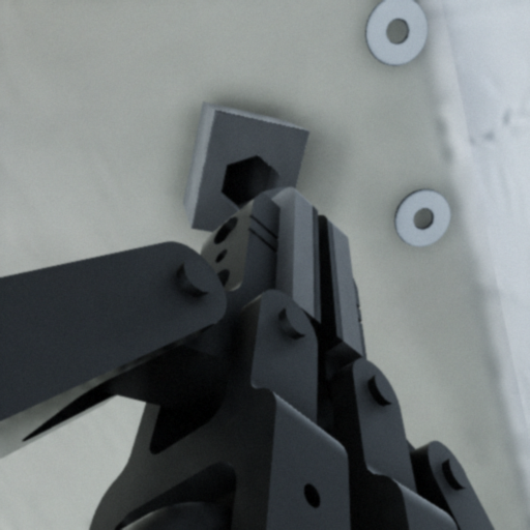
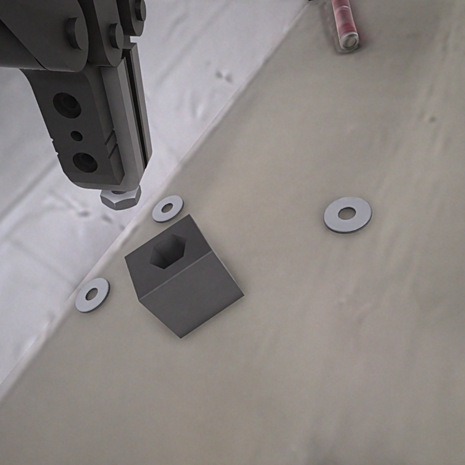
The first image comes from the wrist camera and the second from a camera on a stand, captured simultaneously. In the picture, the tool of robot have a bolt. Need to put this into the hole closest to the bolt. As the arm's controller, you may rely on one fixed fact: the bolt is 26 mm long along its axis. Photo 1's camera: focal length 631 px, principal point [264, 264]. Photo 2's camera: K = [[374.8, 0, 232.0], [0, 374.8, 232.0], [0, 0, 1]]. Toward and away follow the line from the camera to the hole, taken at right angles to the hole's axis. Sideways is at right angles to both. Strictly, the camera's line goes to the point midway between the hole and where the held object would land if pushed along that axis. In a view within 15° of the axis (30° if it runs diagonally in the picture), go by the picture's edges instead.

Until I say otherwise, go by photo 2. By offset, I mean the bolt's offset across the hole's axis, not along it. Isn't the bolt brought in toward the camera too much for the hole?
No
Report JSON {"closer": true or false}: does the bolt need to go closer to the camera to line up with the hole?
{"closer": true}
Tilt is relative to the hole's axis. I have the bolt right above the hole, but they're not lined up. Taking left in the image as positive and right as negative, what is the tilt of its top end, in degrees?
-21°
